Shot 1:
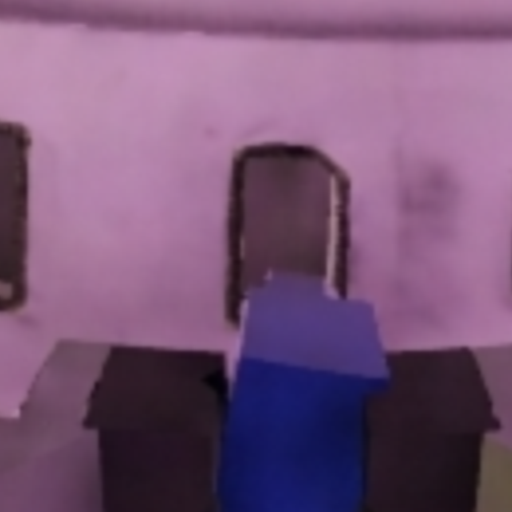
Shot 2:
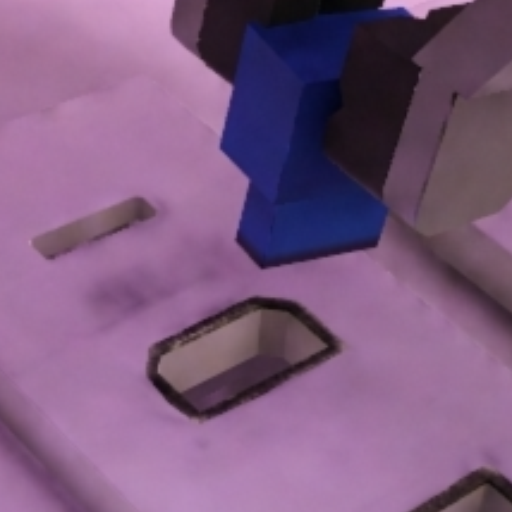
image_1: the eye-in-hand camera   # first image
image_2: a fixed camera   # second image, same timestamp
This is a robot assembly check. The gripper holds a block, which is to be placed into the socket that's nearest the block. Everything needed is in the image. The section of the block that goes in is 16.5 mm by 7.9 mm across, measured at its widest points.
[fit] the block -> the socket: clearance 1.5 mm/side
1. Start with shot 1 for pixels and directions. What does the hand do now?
Swing the block's rear end 9° up in the image, pivoting on its leading end. Turn it 7° counterclockwise, as seen from its rear end. Shift the block 9 mm up in the image. Then guide it straight in.
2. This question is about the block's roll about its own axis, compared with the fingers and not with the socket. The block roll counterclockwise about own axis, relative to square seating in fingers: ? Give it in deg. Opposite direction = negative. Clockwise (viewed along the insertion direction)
-9
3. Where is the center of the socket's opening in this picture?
(288, 241)
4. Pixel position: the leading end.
(292, 341)
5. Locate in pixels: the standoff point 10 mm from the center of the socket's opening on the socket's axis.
(290, 258)
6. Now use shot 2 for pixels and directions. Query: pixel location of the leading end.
(302, 239)
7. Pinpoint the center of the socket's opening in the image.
(240, 352)
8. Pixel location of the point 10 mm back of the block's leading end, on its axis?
(322, 167)
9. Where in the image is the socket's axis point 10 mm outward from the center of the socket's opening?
(244, 289)
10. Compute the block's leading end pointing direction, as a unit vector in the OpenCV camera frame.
[-0.25, 0.75, 0.61]
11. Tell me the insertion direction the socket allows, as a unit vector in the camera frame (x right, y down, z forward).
[-0.13, 0.71, 0.69]
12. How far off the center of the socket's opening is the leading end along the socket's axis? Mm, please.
13 mm
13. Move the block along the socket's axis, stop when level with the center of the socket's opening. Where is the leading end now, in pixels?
(293, 322)
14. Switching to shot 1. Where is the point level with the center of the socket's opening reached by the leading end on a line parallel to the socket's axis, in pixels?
(289, 310)
